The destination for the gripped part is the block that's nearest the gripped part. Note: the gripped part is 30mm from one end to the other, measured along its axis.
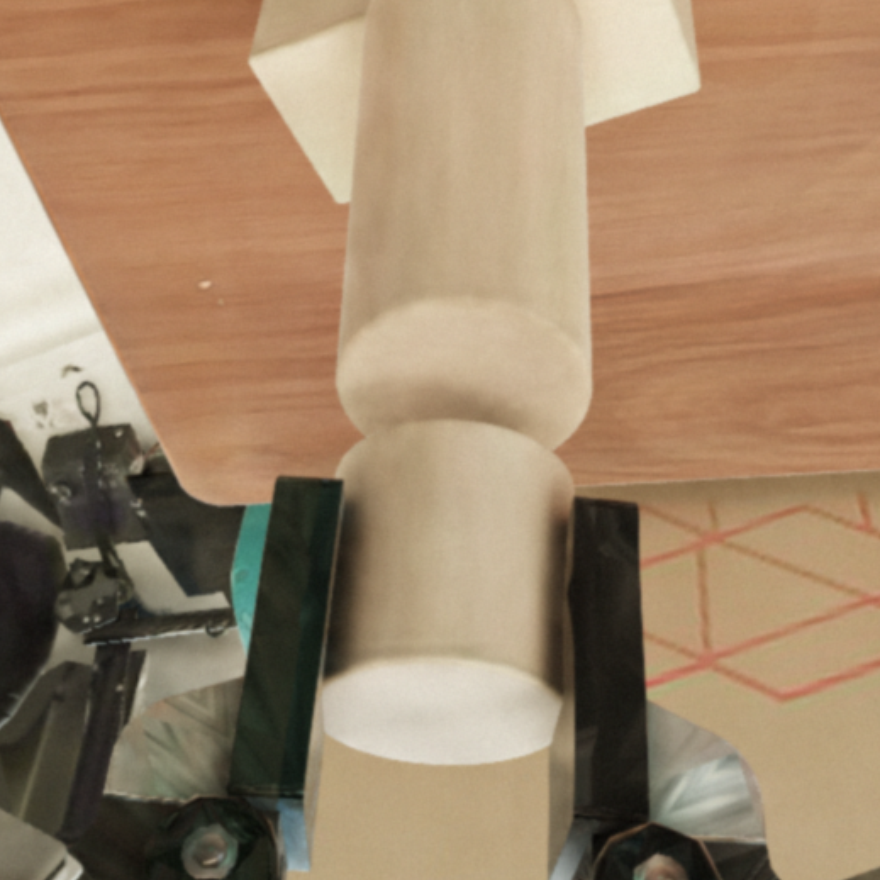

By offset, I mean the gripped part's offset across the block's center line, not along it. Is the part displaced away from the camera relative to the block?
Yes

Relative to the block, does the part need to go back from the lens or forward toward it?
Forward toward the lens, 6 mm.

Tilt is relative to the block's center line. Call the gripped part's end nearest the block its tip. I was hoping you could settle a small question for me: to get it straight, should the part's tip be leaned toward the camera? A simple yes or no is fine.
No

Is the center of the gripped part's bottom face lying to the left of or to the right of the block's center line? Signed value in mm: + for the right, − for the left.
0

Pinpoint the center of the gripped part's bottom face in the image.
(454, 486)

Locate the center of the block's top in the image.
(463, 393)

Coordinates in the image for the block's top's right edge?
(592, 401)

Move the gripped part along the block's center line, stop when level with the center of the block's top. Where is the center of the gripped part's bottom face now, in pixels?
(458, 425)

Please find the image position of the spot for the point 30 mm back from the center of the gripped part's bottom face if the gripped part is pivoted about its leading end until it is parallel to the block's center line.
(441, 706)
